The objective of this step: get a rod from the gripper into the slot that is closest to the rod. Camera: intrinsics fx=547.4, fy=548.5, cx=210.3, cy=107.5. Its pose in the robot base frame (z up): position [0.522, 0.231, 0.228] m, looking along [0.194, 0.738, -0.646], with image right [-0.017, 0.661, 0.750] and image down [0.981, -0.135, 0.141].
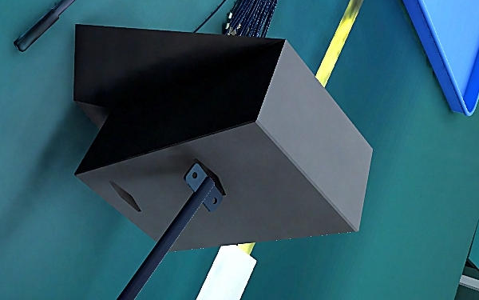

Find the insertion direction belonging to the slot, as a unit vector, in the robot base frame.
[-0.59, 0.76, -0.26]
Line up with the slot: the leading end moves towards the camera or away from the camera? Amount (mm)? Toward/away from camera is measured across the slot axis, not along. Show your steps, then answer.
Leading end at (210, 179), slot at (210, 177)
Gap along the axis ≈ 5.4 mm
Pushed straight in, it lands at (215, 167)
Its miss has a component of 11.0 px towards the camera
Scale that way ≈ 1.51 px/mm
Offset = 11.0 / 1.51 = 7.3 mm
Answer: away, 7.3 mm
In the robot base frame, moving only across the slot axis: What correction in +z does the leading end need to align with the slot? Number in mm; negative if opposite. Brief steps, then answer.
Move right ≈ -0.2 mm, along [0.34, 0.53, 0.78]
Move away from the camera ≈ 7.2 mm, along [0.73, 0.37, -0.57]
z: -0.2 × 0.78 + 7.2 × -0.57 = -4.3 mm
Answer: -4.3
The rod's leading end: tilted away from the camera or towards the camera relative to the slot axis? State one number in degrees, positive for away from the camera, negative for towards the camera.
-7
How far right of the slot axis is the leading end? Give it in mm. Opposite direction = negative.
+0.2
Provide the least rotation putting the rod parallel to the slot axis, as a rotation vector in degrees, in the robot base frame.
[-12, -8, 2]
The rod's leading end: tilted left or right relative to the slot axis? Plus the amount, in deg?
right, 13 degrees
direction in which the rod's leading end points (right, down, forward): [0.53, -0.69, 0.50]
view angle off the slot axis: 58 degrees
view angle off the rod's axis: 66 degrees
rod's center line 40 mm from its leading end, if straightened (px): (167, 288)
